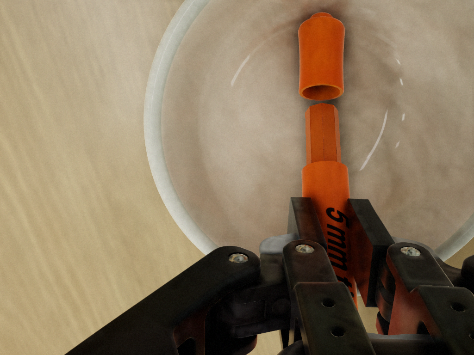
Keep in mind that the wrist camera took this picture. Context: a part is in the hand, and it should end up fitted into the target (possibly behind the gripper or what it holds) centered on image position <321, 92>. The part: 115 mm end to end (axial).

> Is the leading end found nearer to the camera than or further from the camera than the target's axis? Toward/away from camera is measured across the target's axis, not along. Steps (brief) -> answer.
Leading end at [321, 111], target at [321, 92]
Gap along the axis ≈ 4.4 mm
Pushed straight in, it lands at [321, 101]
Its miss has a component of 9.2 px further from the camera
Scale that way ≈ 0.93 px/mm
Offset = 9.2 / 0.93 = 9.9 mm
=> Further
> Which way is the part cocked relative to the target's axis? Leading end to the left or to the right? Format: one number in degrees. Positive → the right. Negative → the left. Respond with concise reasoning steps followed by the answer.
Leading end at [321, 111]
50 mm back along its center line: [326, 226]
If it were straight, that would be at [320, 232]
The difference has a component of 5.8 px to the right
At about 2.67 px/mm, that's 5.8 / 2.67 = 2.2 mm
Its tail end leans asin(2.2 / 50) = 3° that way, so its leading end points to the left
=> -3
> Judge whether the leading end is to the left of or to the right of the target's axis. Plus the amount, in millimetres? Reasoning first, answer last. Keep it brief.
Leading end at [321, 111], target at [321, 92]
Gap along the axis ≈ 4.4 mm
Pushed straight in, it lands at [321, 101]
Its miss has a component of 0.5 px to the right
Scale that way ≈ 2.5 px/mm
Offset = 0.5 / 2.5 = 0.2 mm
=> Right, 0.2 mm
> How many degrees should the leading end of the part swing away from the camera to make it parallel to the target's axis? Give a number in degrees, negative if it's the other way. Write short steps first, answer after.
If it were straight, the part would be seen about 70° from end-on
It's seen about 58° from end-on
Its tail end leans 70 - 58 = 12° nearer to the camera, so its leading end points further from the camera
=> -12
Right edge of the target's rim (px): [340, 92]
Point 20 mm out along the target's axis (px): [320, 141]
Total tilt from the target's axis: 12°
